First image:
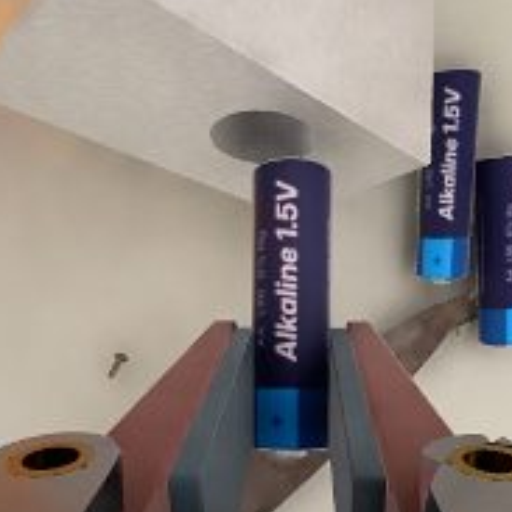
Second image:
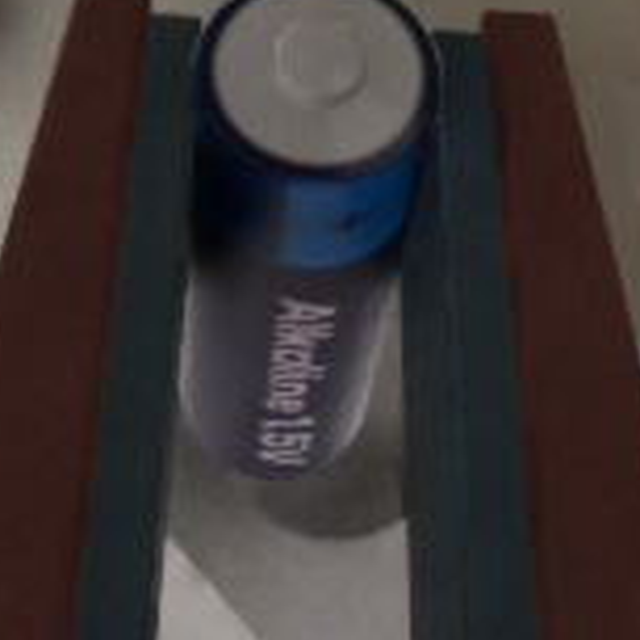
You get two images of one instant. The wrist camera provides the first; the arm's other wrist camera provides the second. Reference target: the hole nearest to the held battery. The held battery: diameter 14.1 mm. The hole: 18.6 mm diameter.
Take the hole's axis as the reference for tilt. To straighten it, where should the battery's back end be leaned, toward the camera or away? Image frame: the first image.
It should be leaned toward the camera.
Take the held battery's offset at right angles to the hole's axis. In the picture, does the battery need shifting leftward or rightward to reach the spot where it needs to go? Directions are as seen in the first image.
It needs shifting leftward.
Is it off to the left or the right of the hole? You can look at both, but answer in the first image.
right
